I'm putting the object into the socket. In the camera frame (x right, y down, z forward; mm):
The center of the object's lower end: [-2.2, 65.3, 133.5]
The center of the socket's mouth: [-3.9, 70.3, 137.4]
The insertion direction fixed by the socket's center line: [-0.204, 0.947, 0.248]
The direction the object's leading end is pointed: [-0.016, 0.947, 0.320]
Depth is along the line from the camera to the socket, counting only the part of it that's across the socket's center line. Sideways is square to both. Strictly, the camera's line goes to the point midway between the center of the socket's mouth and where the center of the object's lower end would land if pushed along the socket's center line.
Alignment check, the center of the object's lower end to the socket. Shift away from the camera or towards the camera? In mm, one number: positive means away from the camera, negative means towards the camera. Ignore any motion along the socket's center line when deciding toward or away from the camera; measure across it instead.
2
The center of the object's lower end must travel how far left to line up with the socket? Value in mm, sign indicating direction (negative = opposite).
1
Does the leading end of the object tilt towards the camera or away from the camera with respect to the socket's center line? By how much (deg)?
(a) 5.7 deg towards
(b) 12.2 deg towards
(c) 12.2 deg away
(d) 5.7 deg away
d
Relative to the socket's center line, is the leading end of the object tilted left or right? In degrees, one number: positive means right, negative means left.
10.1
